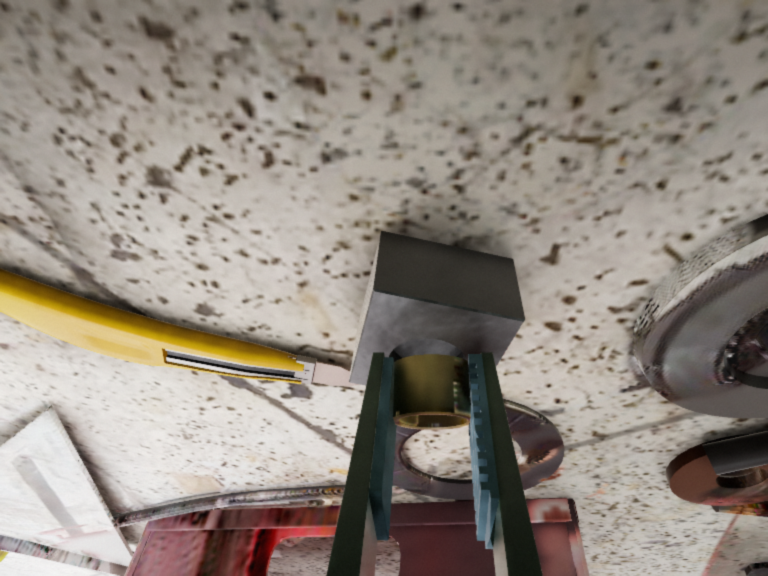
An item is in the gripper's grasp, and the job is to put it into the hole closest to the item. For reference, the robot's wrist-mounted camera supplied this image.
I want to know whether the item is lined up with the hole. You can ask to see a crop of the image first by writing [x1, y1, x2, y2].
[310, 250, 500, 440]
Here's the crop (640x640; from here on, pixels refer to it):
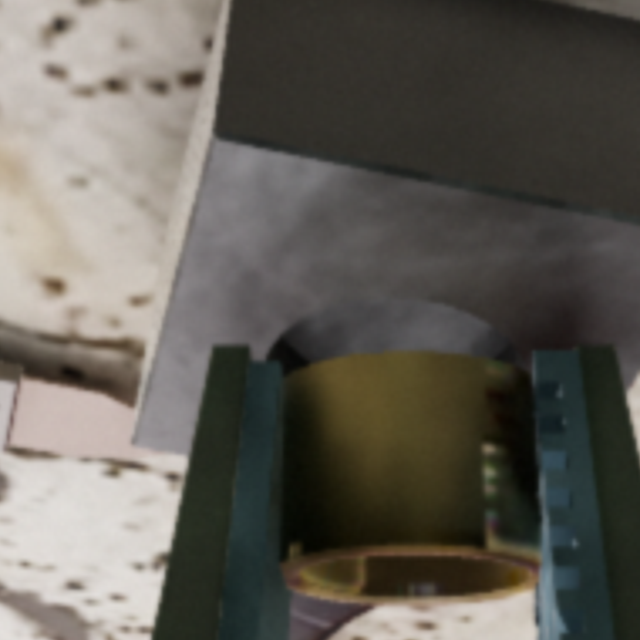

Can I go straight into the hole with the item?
Not yet. Tilt the item's rear end 20° to the near side, pivoting on its leading end. Move the item 2 mm left and 9 mm to the far side. Then guide it straight in.

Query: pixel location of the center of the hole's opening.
[395, 384]

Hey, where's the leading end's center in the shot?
[411, 396]

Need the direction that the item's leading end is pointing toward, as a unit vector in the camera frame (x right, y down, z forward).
[0.03, -0.88, 0.47]

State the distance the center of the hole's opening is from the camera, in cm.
16.7 cm

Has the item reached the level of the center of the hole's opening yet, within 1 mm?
No

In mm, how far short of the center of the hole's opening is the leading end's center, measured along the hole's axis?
9 mm

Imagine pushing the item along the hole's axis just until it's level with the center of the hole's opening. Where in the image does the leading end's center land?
[411, 326]

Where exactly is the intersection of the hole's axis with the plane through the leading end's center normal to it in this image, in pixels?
[394, 453]

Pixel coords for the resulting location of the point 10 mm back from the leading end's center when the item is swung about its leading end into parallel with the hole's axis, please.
[410, 483]

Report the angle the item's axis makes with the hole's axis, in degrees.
20°
